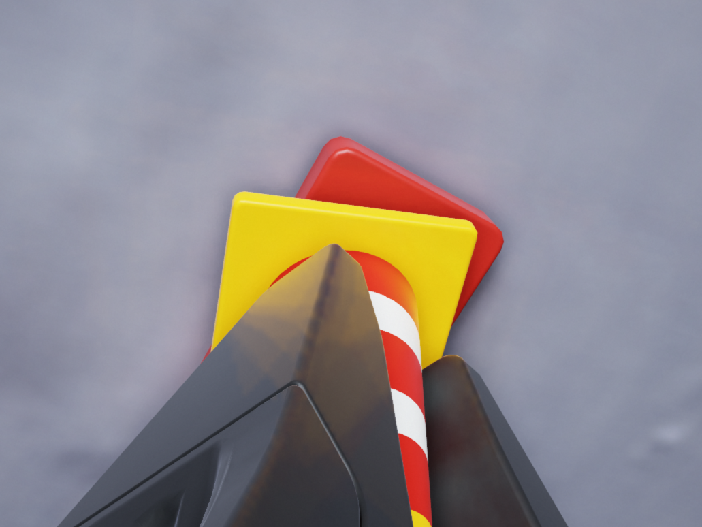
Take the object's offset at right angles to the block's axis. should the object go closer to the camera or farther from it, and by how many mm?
farther from the camera, 5.6 mm

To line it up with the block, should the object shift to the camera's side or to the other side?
the other side

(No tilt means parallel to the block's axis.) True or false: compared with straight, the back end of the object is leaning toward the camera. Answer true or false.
false

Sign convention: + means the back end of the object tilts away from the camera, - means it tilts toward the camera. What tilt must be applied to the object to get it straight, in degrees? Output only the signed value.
-7

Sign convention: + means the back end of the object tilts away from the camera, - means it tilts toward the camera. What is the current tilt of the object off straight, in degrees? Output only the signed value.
+7

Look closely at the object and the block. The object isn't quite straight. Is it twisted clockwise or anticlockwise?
anticlockwise

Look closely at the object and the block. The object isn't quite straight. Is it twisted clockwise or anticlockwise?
anticlockwise

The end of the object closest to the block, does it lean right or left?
It leans right.
